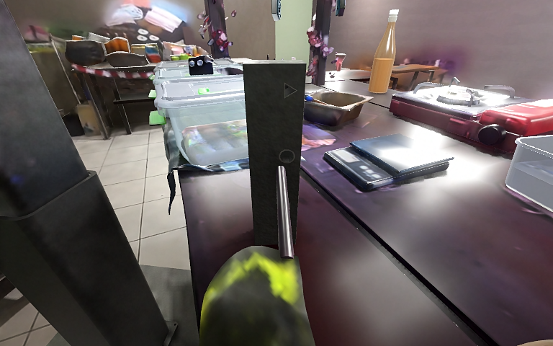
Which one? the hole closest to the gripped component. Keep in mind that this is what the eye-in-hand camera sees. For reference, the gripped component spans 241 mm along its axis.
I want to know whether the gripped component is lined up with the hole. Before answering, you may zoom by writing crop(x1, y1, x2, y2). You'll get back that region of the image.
crop(230, 120, 330, 220)
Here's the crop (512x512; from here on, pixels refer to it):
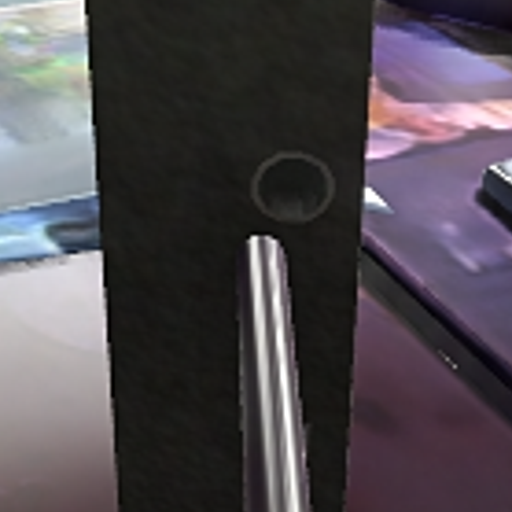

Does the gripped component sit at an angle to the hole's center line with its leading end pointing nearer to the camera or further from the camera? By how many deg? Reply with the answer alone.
1° nearer
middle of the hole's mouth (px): [293, 188]
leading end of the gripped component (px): [260, 255]
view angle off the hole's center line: 27°
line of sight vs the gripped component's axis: 31°
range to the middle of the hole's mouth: 21.1 cm
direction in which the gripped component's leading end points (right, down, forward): [-0.05, -0.52, 0.85]
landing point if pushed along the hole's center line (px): [255, 204]
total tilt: 1°
